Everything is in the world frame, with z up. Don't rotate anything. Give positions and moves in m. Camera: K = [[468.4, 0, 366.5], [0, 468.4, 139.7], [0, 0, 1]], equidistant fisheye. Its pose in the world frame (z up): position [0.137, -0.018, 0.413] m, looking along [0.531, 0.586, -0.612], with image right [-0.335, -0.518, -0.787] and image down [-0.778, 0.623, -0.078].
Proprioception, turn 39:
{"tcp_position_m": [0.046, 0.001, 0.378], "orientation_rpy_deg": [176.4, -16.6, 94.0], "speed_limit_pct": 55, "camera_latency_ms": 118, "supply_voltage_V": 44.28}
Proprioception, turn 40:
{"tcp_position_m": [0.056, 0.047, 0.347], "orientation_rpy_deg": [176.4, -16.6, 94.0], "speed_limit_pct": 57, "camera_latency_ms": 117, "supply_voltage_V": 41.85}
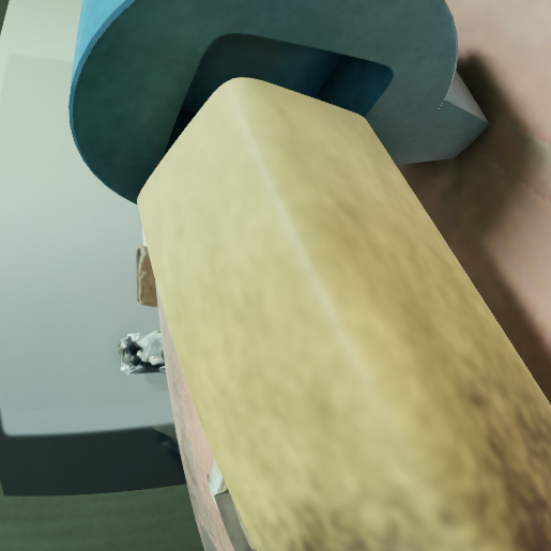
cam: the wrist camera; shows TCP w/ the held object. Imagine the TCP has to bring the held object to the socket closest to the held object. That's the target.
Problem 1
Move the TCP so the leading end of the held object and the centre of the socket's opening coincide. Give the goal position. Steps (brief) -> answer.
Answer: Now at [0.056, 0.047, 0.347]
Move by [0.005, -0.005, -0.005]
x: 0.056 + 0.005 = 0.061
y: 0.047 - 0.005 = 0.042
z: 0.347 - 0.005 = 0.342
Answer: [0.061, 0.042, 0.342]
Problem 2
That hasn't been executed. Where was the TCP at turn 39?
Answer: [0.046, 0.001, 0.378]
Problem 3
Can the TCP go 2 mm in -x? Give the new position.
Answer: [0.054, 0.047, 0.347]
